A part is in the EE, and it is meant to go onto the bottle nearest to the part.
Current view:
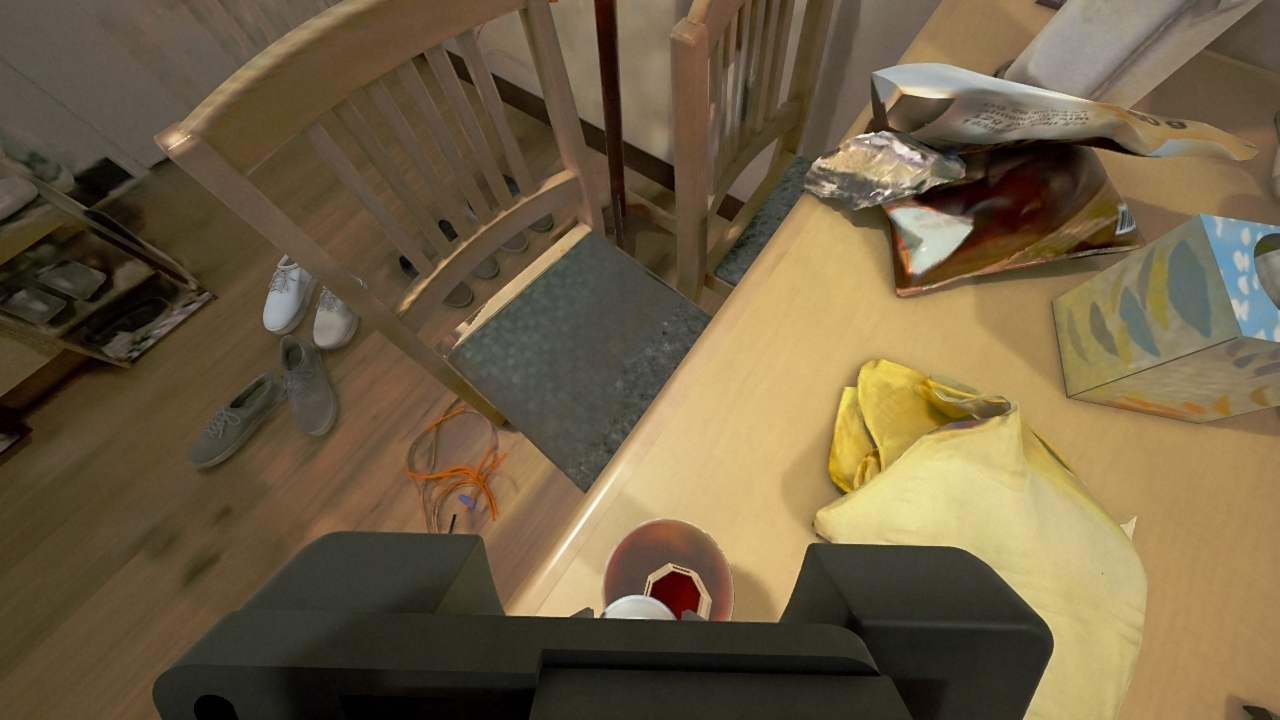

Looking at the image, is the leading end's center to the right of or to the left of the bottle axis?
left
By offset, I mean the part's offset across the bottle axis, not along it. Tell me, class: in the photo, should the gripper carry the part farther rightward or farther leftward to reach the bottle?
It should carry it farther rightward.
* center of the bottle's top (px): (677, 604)
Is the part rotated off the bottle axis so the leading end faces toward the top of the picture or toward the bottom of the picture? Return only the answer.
up
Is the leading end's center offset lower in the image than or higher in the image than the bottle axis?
lower
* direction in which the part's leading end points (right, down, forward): [0.00, 0.25, 0.97]
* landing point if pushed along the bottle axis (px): (637, 641)
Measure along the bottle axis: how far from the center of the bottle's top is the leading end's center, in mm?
Hard to tell when looking along the axis: about 0 to 19 mm. A side view would help.
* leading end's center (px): (637, 645)
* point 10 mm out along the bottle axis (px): (679, 608)
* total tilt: 8 degrees
